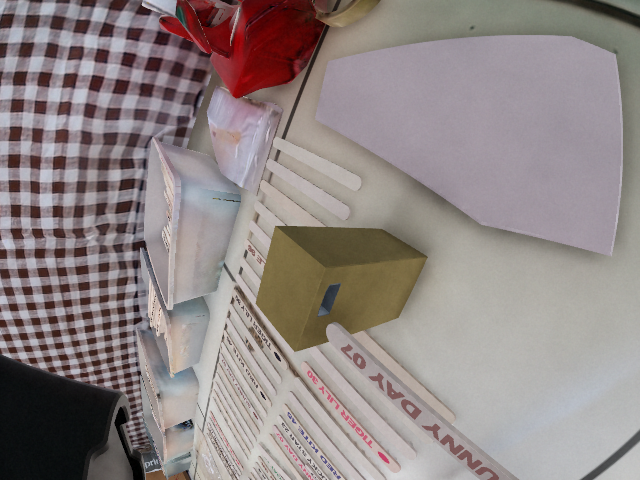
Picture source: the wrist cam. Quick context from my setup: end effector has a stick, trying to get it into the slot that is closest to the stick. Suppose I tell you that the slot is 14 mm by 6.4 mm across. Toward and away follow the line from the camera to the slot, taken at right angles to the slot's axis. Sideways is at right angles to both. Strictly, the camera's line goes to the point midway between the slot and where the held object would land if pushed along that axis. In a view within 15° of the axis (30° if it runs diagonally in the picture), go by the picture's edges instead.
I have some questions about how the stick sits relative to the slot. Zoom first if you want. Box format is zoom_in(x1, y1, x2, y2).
zoom_in(240, 250, 420, 430)
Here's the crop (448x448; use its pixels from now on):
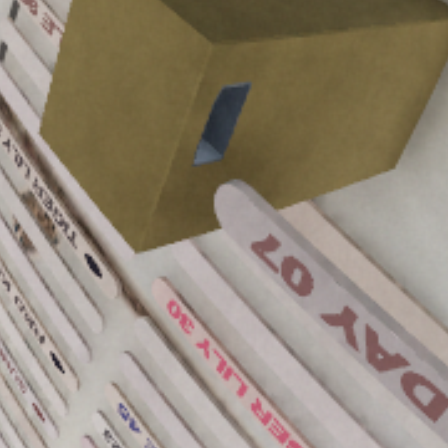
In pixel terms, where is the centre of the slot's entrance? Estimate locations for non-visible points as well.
(220, 125)
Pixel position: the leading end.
(219, 192)
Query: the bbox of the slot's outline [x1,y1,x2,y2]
[191, 84, 250, 164]
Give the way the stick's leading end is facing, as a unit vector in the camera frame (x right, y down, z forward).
[-0.62, -0.48, 0.62]
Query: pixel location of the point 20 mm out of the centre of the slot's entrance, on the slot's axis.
(310, 206)
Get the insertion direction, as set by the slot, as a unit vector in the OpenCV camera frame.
[-0.60, -0.45, 0.66]
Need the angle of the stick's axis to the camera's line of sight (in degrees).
63.6 degrees
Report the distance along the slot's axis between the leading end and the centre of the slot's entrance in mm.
7.2 mm
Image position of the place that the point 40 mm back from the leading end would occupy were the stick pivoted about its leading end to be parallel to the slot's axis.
(418, 379)
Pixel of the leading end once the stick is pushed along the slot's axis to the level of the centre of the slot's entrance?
(190, 163)
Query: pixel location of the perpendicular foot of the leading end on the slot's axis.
(251, 152)
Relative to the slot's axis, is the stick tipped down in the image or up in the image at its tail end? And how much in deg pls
Down, 0.1 degrees
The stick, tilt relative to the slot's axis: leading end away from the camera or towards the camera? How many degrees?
Towards, 3.0 degrees
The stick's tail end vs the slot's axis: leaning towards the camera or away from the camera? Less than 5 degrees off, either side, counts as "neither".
neither
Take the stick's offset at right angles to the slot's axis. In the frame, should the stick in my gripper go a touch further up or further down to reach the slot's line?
up
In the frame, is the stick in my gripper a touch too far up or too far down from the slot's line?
down
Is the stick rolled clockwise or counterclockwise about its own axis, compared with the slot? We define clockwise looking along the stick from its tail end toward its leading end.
Counterclockwise
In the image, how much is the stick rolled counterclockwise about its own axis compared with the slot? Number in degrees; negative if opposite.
12.2
